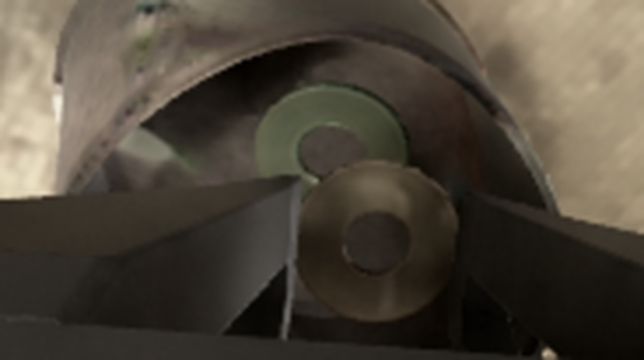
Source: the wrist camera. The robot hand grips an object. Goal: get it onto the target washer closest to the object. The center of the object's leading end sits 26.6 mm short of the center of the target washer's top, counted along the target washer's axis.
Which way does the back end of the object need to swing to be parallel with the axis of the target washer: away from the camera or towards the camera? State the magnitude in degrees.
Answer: away, 20 degrees
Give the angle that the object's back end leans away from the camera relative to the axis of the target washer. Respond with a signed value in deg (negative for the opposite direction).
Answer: -20
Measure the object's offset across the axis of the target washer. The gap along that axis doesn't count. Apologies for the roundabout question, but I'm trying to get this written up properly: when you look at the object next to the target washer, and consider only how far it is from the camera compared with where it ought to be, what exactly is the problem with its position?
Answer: It's too close to the camera
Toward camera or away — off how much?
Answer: 2.5 mm toward the camera.
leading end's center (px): (376,239)
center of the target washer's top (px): (333,155)
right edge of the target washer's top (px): (411,158)
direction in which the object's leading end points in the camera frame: [-0.08, -0.24, 0.97]
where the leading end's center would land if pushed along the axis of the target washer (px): (375,144)
